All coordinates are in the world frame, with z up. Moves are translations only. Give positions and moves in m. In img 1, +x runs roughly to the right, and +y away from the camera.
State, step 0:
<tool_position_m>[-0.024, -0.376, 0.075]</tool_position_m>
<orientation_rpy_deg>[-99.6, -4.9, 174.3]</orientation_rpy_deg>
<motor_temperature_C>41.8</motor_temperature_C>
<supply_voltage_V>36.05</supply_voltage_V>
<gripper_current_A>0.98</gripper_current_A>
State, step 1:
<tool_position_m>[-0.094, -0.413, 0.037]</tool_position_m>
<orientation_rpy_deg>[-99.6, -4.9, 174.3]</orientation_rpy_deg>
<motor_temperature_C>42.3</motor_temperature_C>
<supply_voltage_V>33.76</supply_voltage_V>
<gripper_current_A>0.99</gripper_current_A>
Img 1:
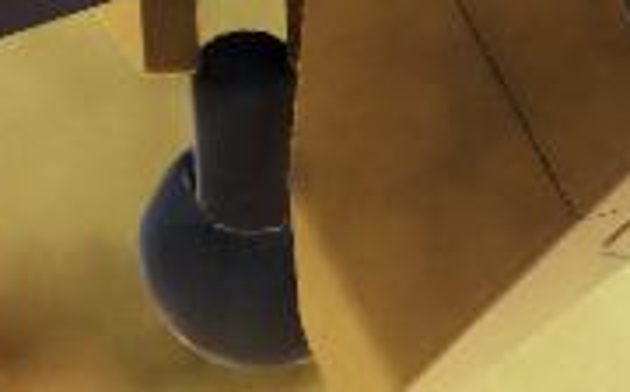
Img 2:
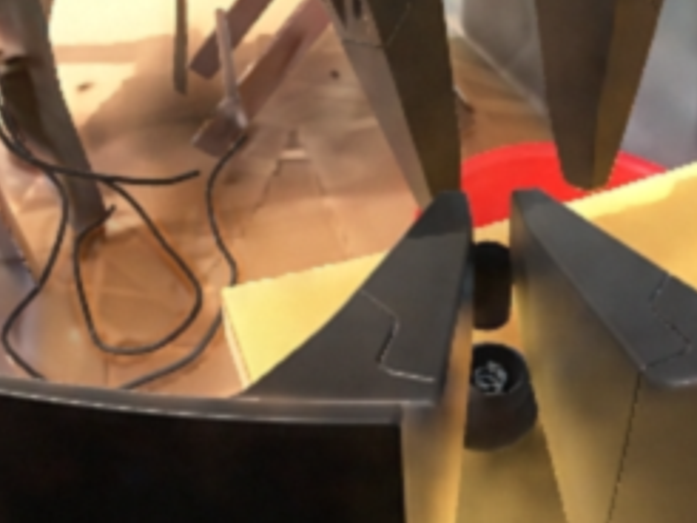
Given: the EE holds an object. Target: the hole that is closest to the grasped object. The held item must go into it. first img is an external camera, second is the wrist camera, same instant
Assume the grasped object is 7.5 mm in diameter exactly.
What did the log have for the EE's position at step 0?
[-0.024, -0.376, 0.075]
